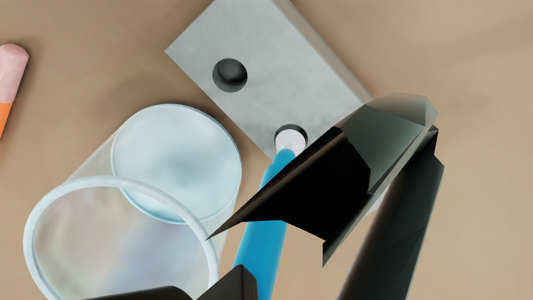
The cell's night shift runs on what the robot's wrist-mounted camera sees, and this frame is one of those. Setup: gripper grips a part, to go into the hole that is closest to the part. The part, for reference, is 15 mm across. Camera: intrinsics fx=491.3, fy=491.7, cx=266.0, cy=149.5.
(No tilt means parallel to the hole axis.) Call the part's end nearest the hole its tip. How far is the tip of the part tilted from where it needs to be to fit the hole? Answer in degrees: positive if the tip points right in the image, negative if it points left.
+4.1°
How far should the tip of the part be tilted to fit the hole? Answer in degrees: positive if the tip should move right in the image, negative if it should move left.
-4.1°
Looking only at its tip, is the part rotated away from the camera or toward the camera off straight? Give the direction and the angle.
Toward the camera, 3.9°
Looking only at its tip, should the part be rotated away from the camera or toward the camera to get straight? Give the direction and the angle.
Away from the camera, 3.9°
